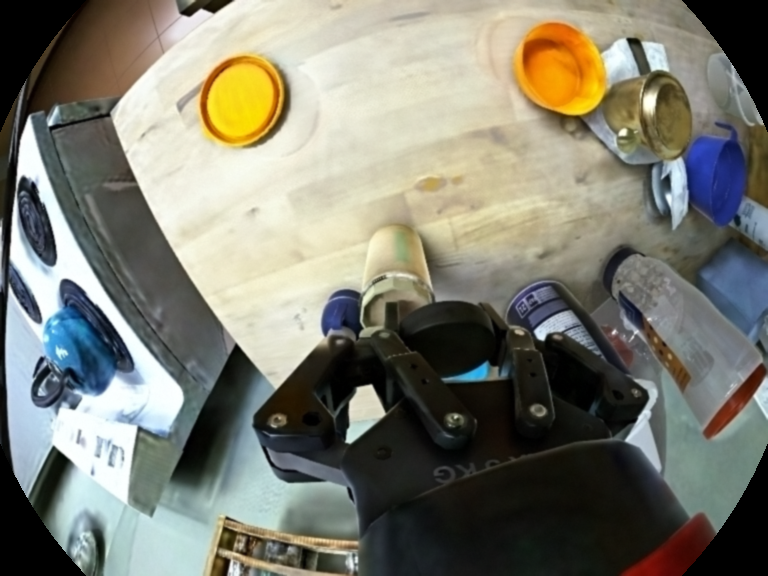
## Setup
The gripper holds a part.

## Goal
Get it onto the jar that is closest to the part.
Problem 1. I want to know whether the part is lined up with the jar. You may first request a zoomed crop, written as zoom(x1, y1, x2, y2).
zoom(340, 180, 580, 420)
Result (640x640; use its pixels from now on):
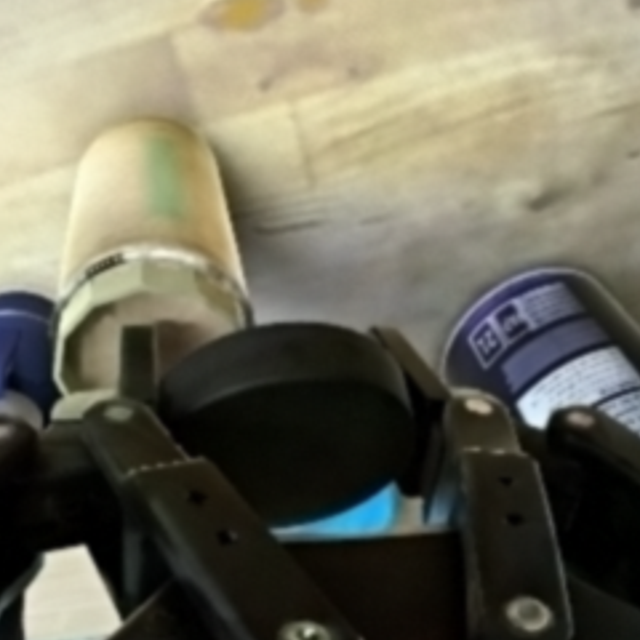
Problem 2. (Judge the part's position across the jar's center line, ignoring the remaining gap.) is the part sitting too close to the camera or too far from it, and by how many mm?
too close to the camera, 3.6 mm
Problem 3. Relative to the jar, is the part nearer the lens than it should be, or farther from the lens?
Nearer
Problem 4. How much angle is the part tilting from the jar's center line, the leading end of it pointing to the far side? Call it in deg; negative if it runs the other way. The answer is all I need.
-10
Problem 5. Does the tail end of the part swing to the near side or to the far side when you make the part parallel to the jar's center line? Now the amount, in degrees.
Near side, 10°
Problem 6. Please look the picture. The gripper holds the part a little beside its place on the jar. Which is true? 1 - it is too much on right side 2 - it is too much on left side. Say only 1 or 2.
1
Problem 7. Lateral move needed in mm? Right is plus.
-24.8 mm
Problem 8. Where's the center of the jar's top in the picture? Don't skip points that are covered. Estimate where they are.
[152, 369]
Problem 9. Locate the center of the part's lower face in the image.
[277, 409]
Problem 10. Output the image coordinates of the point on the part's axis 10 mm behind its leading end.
[283, 451]
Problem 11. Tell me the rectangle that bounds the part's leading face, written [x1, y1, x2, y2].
[148, 318, 403, 479]
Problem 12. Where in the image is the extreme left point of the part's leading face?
[148, 421]
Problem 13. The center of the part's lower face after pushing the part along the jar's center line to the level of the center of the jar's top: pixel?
[264, 345]
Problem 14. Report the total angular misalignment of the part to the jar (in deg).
10°
